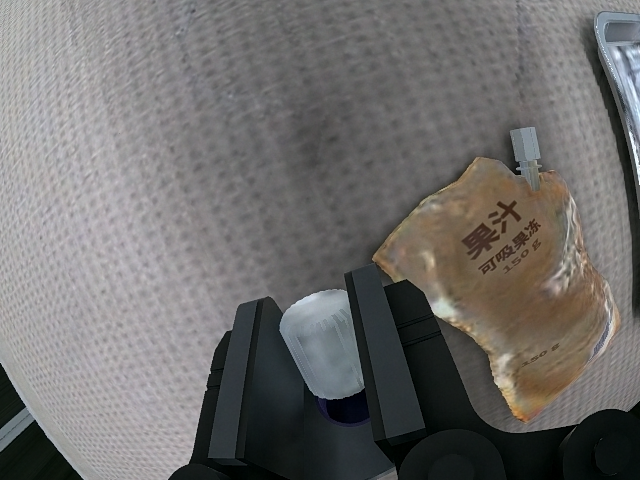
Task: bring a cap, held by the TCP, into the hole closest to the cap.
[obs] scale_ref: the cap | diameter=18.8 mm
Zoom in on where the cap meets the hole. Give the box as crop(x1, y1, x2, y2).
crop(230, 250, 440, 460)
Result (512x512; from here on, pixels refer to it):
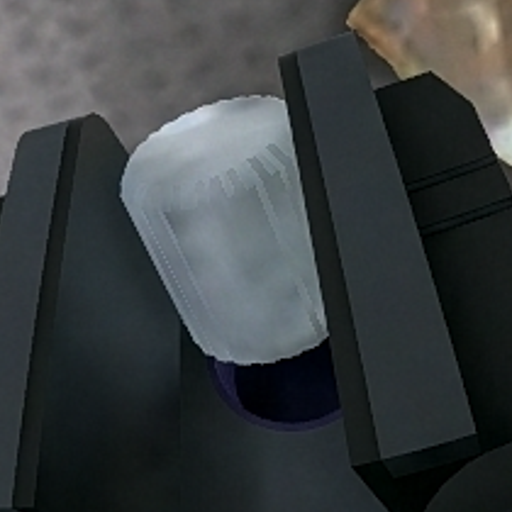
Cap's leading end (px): (278, 302)
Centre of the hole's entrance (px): (294, 346)
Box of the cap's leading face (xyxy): [192, 246, 367, 368]
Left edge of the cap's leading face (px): (193, 337)
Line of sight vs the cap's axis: 52.7°
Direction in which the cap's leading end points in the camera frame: [0.35, 0.91, 0.21]
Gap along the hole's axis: 1.5 cm
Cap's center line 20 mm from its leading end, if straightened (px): (240, 217)
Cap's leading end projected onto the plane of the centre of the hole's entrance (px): (296, 345)
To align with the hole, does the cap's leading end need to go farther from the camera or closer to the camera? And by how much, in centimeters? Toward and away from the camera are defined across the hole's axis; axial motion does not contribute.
0.0 cm
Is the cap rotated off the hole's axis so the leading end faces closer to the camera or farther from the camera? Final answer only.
Closer
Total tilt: 30.5°
